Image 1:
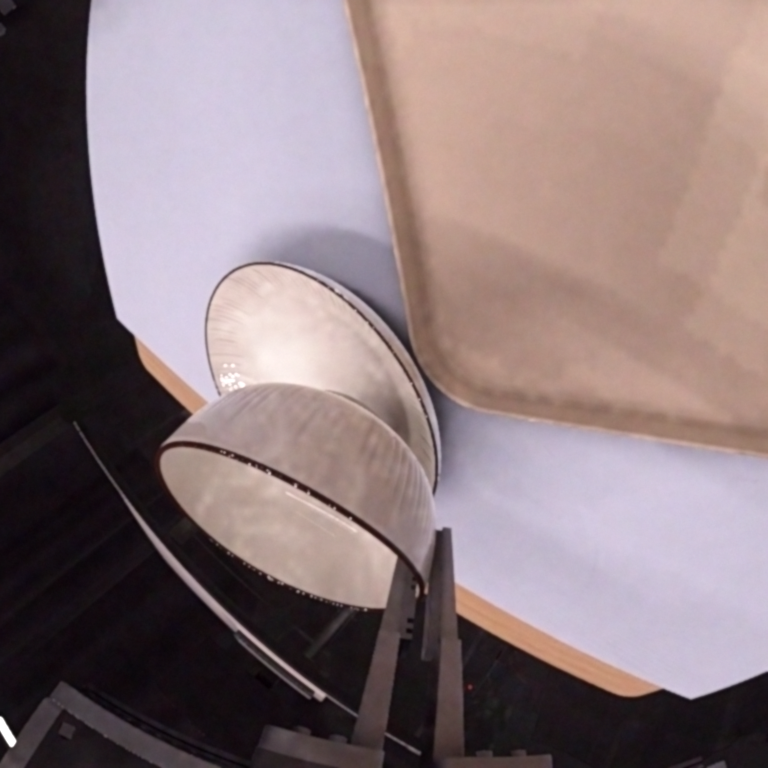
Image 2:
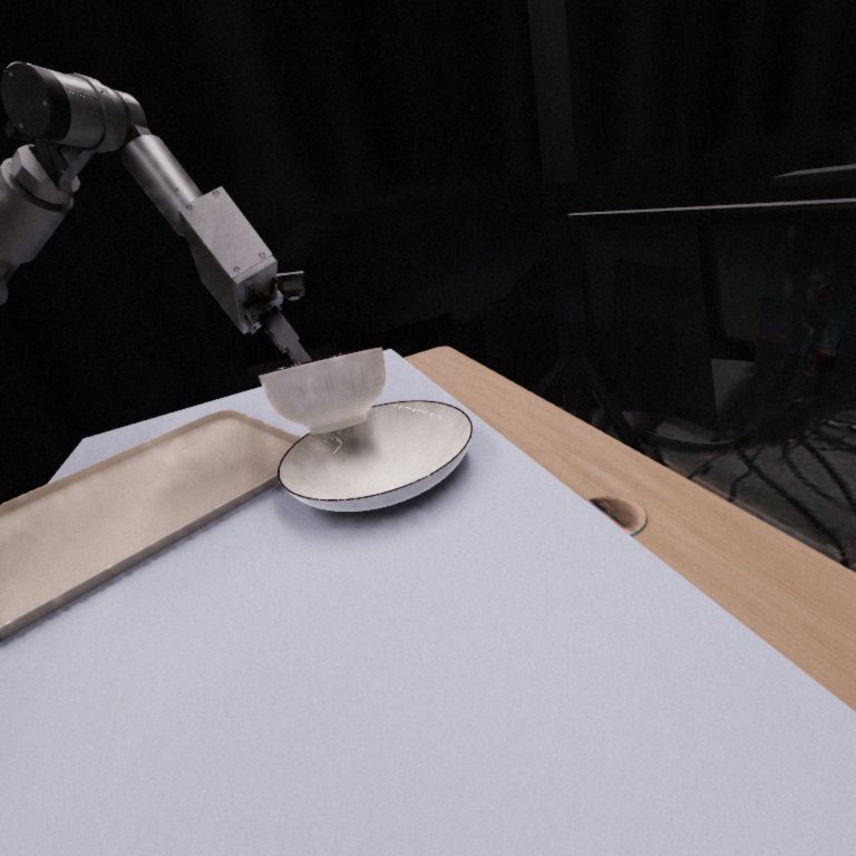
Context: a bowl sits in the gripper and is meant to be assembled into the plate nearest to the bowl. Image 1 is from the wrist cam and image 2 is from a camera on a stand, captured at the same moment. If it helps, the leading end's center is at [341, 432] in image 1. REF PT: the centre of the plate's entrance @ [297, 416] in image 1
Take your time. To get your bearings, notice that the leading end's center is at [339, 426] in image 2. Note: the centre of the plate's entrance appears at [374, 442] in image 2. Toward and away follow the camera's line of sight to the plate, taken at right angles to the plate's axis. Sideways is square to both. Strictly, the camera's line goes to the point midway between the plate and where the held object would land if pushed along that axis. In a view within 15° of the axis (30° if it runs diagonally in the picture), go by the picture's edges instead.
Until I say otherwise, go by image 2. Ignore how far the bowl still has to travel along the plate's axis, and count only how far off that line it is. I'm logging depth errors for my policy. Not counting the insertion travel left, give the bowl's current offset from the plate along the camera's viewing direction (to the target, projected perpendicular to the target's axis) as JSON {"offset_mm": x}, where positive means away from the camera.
{"offset_mm": 35.6}
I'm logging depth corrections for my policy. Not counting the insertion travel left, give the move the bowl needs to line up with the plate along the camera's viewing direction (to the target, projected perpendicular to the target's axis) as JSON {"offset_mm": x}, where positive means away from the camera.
{"offset_mm": -35.6}
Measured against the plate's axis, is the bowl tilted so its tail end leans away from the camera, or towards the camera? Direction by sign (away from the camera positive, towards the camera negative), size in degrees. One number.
16.0
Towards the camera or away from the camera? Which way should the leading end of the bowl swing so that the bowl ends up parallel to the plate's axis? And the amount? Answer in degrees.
16.0° away
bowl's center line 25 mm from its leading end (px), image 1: [318, 472]
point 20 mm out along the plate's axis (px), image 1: [272, 435]
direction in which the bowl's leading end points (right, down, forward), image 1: [0.32, -0.63, 0.71]
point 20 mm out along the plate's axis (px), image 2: [369, 422]
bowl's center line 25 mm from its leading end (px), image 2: [332, 401]
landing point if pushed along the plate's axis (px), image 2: [342, 435]
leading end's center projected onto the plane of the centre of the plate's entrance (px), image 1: [353, 421]
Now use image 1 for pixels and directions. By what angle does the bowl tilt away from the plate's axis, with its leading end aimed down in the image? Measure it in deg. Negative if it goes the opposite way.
-15.4
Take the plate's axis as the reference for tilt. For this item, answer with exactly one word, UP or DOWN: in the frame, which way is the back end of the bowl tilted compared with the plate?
DOWN
